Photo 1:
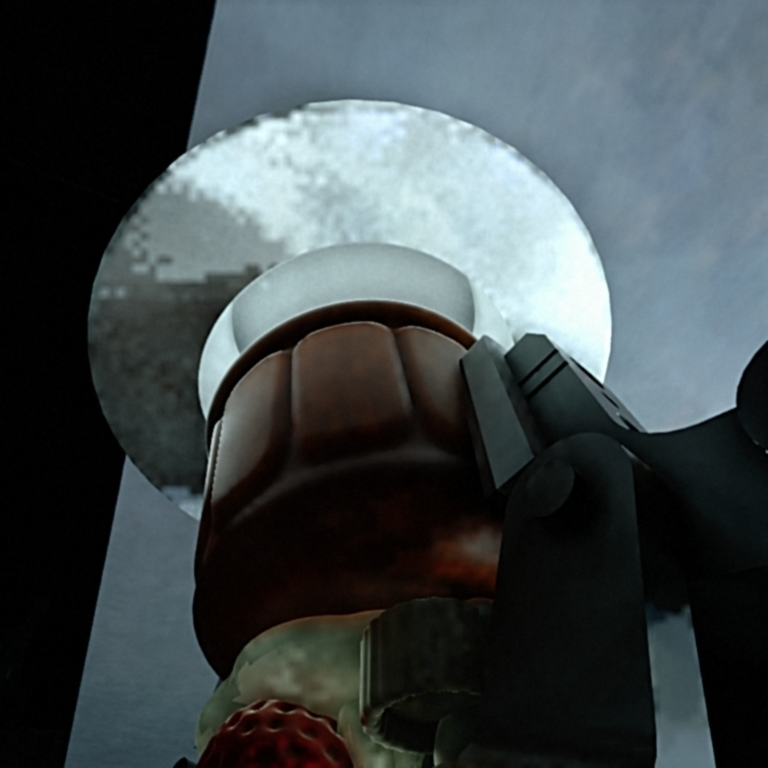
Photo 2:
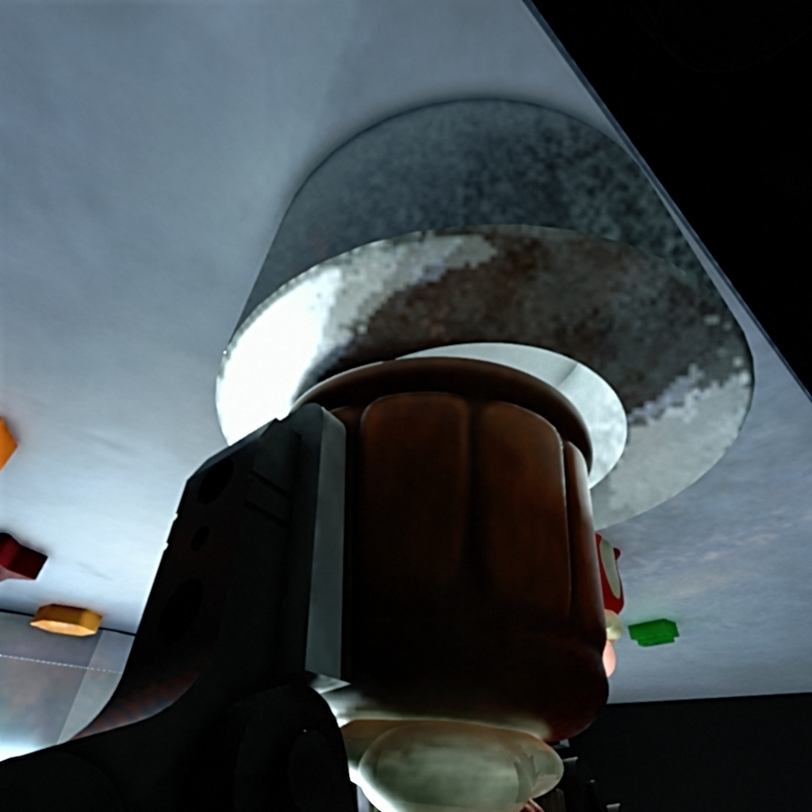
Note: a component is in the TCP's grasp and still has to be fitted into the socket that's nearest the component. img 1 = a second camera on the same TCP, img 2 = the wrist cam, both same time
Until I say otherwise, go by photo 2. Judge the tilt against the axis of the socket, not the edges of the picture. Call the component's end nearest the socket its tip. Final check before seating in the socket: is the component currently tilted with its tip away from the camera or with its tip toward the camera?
It is tilted with its tip 2° toward the camera.
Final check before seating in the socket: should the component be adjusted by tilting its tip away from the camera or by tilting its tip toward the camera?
It should be adjusted by tilting its tip 2° away from the camera.
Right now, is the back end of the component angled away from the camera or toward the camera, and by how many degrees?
Away from the camera, 2 degrees
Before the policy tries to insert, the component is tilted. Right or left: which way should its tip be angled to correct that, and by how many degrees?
Left, 2 degrees
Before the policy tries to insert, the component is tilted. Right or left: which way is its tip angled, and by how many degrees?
Right, 2 degrees
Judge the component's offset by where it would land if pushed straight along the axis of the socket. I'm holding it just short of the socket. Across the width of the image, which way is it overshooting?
To the left.
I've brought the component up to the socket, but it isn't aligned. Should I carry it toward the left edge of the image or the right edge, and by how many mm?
The right edge, 7.1 mm
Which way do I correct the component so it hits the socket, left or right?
right
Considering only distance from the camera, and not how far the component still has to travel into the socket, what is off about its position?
It is too close to the camera
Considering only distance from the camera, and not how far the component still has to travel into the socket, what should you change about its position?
Move it farther from the camera
